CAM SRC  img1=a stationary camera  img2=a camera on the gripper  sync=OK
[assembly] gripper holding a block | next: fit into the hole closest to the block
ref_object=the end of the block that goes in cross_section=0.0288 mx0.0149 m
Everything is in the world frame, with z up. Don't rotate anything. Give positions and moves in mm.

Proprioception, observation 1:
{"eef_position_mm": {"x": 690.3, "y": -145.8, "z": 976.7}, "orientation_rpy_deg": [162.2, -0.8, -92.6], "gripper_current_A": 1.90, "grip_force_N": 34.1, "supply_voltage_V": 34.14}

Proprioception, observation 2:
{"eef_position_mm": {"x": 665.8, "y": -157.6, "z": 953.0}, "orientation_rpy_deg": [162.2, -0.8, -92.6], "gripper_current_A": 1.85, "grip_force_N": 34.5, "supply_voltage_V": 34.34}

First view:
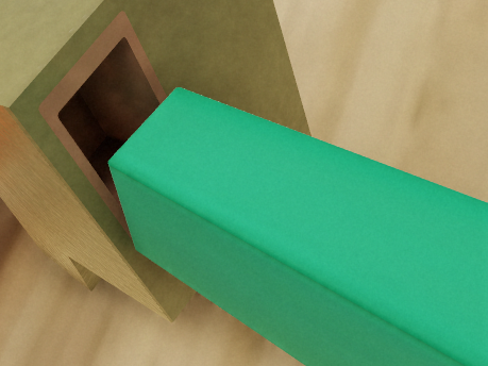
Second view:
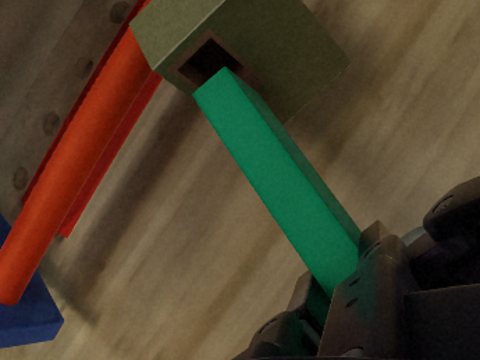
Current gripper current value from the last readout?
1.85 A
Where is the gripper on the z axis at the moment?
953.0 mm
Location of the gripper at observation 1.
{"x": 690.3, "y": -145.8, "z": 976.7}
